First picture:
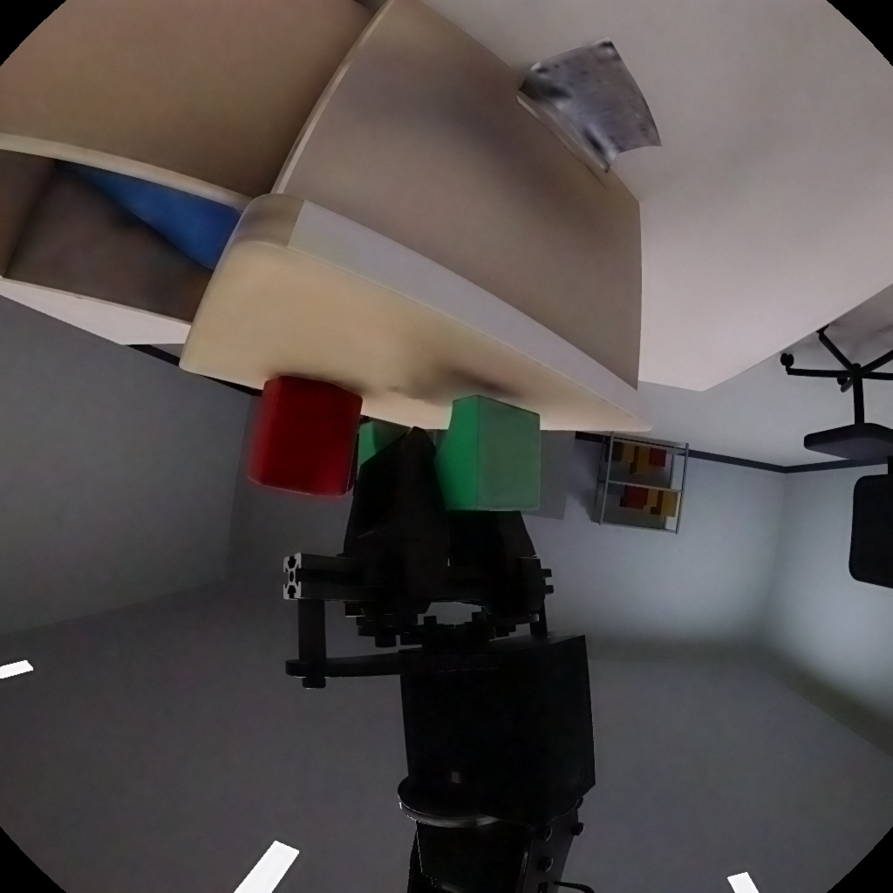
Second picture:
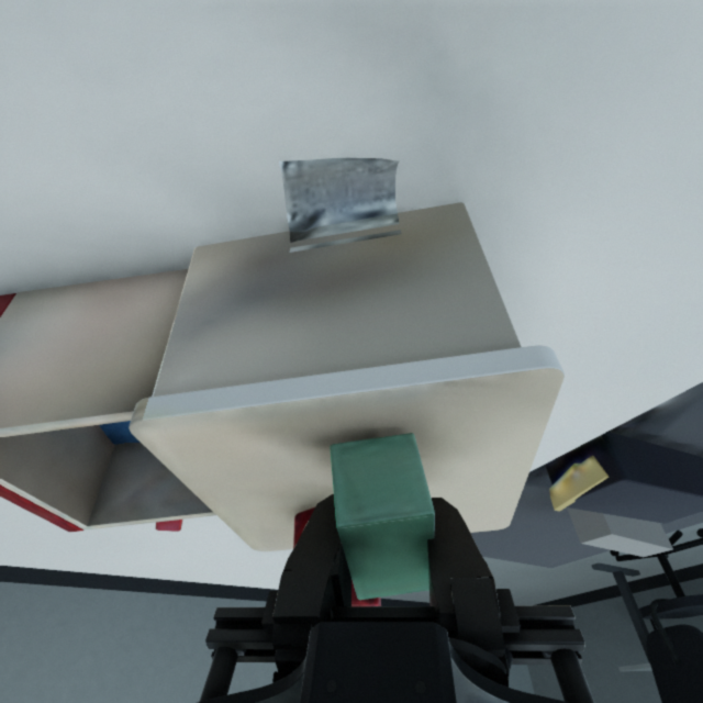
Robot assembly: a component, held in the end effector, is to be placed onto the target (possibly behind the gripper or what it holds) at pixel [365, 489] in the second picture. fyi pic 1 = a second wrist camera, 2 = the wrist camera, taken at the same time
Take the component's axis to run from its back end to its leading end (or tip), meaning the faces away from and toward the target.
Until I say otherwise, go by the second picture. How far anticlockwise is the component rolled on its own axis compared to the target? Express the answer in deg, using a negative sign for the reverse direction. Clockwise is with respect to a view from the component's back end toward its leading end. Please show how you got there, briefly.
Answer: Across its leading end, its midline runs from (340, 488) to (415, 477)
Matched to the target, that would run from (340, 489) to (415, 477)
So it's rolled about 2° clockwise
So: -2

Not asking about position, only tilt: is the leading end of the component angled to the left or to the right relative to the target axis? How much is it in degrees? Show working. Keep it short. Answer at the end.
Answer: Leading end at (377, 483)
30 mm back along its center line: (389, 561)
If it were straight, that would be at (385, 566)
The difference has a component of 4.4 px to the right
At about 2.94 px/mm, that's 4.4 / 2.94 = 1.5 mm
Its back end leans asin(1.5 / 30) = 3° that way, so its leading end points to the left
So: 3° left

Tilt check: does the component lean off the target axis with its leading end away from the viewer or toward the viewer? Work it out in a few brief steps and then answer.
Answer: If it were straight, the component would be seen about 67° from end-on
It's seen about 58° from end-on
Its back end leans 67 - 58 = 9° toward the viewer, so its leading end points away from the viewer
So: away

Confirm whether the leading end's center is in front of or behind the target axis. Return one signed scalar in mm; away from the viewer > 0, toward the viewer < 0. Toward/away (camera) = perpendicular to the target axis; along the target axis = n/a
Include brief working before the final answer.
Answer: The second picture: leading end at (377, 483), target at (365, 489)
The first picture: leading end at (442, 418), target at (385, 391)
Let g be the gap along the axis, d the offset away from the second picture's camera, and s the offset to the right in the second picture
s ≈ 5.5 mm
In the second picture it looks -2.2 mm out along the axis: 0.92 g + 0.38 d - 0.01 s = -2.2
In the first picture it looks 20.1 mm across the axis (right is positive): -0.56 d + 0.83 s = 20.1
Solving: g = 9.1 mm, d = -27.7 mm
So: -27.7

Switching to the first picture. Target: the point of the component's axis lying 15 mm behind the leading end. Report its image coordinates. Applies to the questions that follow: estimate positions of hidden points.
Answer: (441, 462)

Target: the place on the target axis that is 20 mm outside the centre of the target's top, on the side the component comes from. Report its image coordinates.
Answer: (376, 443)

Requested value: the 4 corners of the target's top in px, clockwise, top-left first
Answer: (237, 222), (659, 433), (418, 429), (177, 369)

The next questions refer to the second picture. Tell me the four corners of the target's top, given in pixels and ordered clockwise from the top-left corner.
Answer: (113, 420), (580, 364), (508, 529), (255, 553)

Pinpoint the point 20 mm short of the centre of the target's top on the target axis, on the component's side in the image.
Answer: (368, 535)

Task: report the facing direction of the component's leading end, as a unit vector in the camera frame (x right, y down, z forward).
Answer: [-0.09, -0.65, 0.76]

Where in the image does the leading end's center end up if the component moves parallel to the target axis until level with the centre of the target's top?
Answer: (375, 461)

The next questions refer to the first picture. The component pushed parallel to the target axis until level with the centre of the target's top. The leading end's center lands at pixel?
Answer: (446, 391)

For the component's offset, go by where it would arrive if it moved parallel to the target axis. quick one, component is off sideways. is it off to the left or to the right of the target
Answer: to the right

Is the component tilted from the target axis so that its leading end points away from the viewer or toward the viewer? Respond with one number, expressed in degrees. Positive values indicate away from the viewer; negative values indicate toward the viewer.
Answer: +5
